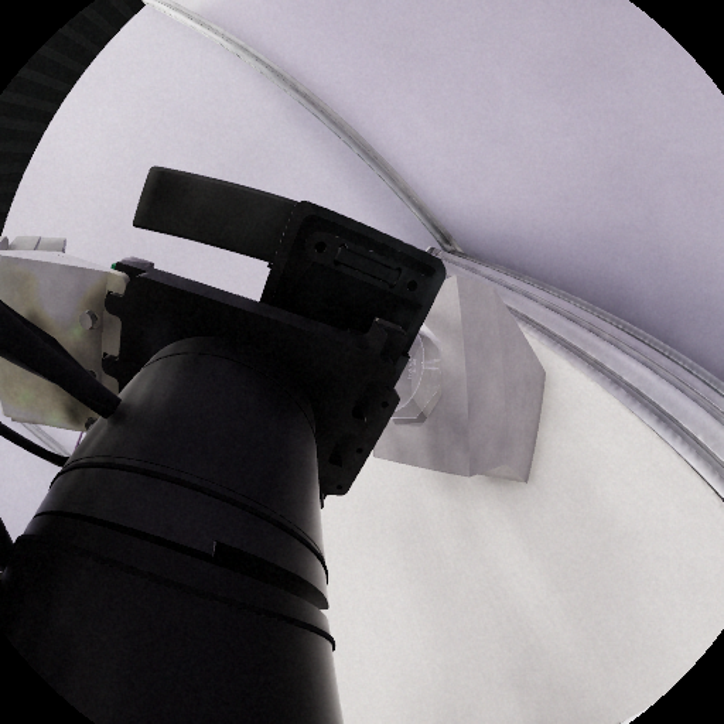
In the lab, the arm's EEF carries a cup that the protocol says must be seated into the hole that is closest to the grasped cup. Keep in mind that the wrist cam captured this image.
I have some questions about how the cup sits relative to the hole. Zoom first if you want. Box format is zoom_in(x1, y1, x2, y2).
zoom_in(330, 270, 550, 490)
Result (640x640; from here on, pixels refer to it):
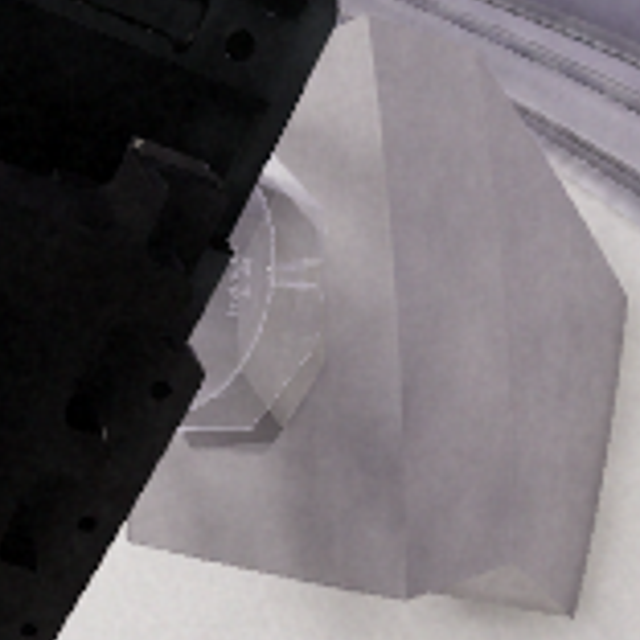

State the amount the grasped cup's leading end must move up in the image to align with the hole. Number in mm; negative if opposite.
-4.2

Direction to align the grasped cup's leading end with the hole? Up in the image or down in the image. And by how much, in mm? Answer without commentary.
4.2 mm down

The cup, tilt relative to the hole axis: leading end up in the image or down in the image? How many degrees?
9° down

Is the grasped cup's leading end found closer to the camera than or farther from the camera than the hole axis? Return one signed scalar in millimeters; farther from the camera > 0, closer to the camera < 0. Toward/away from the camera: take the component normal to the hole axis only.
-18.8

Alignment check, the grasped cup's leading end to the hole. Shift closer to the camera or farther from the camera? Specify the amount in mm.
18.8 mm farther

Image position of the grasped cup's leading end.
(224, 290)

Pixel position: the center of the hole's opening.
(221, 308)

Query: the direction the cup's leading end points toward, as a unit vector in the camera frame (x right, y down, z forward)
[0.84, 0.19, 0.50]

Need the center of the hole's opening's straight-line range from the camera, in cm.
22.4 cm

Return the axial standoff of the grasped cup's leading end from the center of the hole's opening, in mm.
14.2

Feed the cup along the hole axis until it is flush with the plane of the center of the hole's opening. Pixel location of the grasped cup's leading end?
(271, 291)
